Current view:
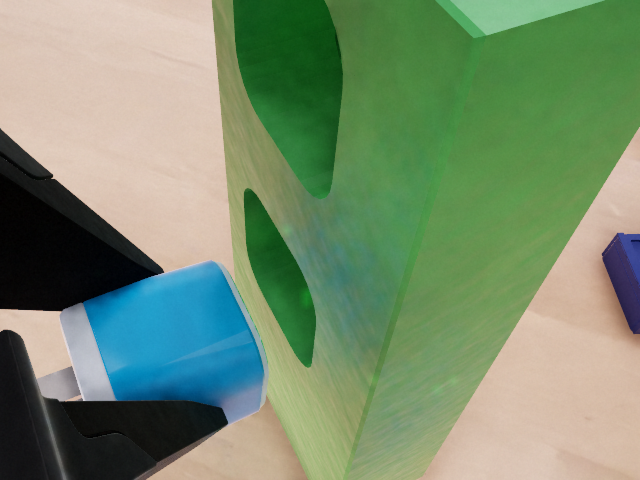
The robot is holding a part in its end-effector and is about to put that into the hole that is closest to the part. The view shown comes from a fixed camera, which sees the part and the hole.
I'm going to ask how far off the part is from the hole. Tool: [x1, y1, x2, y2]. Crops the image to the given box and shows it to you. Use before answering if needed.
[20, 100, 400, 480]
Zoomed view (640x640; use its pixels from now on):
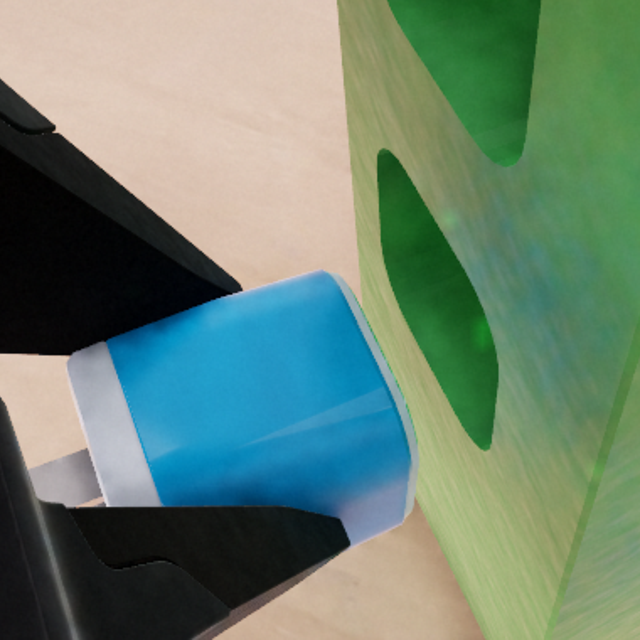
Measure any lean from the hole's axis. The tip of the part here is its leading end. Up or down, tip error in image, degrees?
Down 2°
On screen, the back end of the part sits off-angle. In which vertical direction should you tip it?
Down
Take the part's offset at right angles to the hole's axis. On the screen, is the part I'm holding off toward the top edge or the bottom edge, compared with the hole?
bottom
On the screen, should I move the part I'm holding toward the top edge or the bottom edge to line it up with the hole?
top
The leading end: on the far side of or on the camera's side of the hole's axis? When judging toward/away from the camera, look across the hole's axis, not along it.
Far side
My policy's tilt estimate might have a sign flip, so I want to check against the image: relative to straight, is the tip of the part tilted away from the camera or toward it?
The tip is tilted away from the camera.
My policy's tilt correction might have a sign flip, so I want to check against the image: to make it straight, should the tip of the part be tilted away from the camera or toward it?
The tip should be tilted toward the camera.
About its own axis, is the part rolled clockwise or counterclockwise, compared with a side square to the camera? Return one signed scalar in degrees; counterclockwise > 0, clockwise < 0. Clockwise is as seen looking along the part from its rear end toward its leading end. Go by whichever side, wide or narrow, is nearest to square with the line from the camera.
25
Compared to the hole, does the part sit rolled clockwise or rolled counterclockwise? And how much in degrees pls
2° clockwise
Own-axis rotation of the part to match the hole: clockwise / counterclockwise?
Counterclockwise
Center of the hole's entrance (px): [433, 303]
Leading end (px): [378, 391]
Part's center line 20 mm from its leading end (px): [228, 449]
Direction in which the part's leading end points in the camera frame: [0.89, -0.30, 0.35]
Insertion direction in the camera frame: [0.89, -0.34, 0.32]
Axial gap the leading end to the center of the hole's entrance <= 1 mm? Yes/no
No
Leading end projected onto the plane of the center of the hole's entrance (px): [452, 361]
